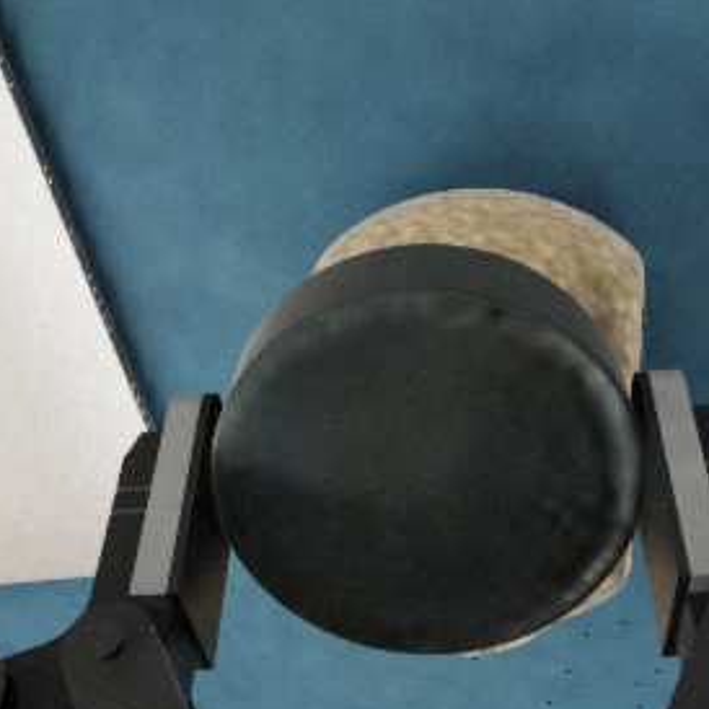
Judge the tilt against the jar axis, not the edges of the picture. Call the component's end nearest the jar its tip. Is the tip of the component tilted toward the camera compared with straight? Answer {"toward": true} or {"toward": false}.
{"toward": false}

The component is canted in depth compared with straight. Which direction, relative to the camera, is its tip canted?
Away from the camera

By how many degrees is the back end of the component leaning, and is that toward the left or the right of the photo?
10.8°, toward the right.

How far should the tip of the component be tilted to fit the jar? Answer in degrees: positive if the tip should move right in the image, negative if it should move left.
+10.8°

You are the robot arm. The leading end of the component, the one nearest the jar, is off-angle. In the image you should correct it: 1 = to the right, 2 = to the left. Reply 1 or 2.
1

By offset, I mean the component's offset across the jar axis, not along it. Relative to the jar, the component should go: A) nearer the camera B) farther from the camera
B

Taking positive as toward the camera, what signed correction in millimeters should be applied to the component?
-28 mm

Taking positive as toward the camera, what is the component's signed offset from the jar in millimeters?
+28 mm
